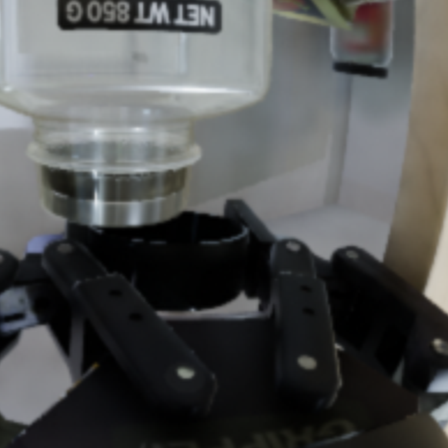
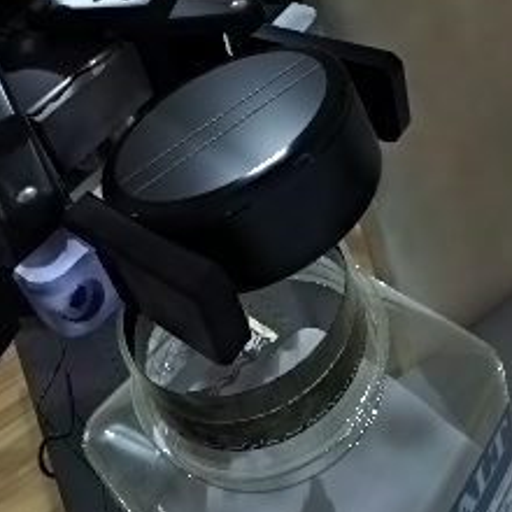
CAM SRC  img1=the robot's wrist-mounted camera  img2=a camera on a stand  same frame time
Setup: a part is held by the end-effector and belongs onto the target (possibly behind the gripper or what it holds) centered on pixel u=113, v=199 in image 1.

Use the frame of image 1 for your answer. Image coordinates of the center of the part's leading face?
[167, 223]
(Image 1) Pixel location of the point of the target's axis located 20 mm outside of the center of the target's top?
[112, 254]
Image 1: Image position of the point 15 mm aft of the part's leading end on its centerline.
[164, 267]
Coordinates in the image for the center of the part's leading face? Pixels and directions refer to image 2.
[260, 194]
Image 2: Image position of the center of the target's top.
[231, 286]
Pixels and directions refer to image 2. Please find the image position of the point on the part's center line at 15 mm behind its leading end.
[230, 140]
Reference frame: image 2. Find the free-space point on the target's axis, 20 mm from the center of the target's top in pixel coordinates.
[200, 215]
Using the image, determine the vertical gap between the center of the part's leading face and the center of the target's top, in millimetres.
7.2
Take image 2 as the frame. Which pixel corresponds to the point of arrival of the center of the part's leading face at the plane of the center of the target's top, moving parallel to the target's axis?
[269, 218]
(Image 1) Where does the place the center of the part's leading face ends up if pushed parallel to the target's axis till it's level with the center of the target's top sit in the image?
[168, 202]
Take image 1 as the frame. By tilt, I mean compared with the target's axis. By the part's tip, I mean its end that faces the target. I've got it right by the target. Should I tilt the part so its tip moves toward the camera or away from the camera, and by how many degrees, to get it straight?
Tip toward the camera, 10°
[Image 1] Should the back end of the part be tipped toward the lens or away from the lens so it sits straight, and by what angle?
Away from the lens, 10°
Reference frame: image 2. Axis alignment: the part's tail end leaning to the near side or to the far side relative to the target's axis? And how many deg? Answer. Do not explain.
7° to the far side
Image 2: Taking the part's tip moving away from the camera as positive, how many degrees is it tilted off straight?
-7°
